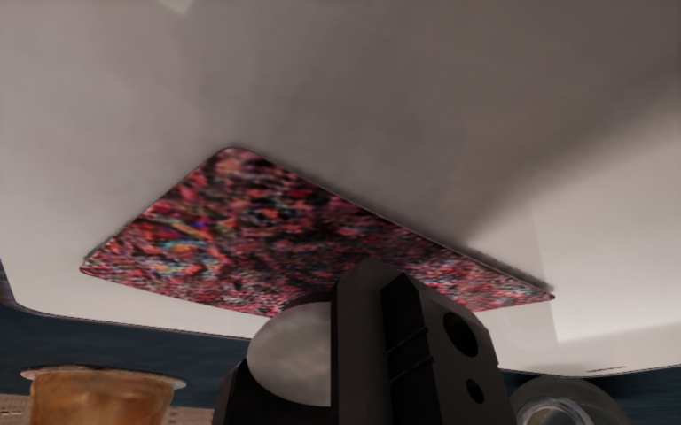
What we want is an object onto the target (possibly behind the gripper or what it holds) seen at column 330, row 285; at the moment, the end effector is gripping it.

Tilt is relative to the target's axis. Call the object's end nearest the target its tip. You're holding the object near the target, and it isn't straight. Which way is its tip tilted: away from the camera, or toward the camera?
away
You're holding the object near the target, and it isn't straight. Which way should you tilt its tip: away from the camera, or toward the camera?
toward
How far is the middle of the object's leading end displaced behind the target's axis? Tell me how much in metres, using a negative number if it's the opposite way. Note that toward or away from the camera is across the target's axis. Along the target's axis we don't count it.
-0.0039
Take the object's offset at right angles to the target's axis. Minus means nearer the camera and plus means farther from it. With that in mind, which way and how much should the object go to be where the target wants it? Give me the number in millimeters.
+3.9 mm
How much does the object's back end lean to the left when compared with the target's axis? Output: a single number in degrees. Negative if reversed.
0
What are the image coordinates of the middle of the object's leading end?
(329, 324)
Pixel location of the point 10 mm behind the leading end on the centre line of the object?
(328, 372)
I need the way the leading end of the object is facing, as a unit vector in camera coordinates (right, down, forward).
[0.00, -0.65, 0.76]
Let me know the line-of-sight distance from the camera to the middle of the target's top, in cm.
9.7 cm
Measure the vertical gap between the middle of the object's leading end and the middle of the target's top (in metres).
0.0088 m
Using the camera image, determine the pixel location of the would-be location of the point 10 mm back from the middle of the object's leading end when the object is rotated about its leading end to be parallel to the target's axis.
(328, 379)
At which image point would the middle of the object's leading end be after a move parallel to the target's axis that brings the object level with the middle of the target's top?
(331, 279)
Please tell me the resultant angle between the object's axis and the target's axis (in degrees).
22 deg
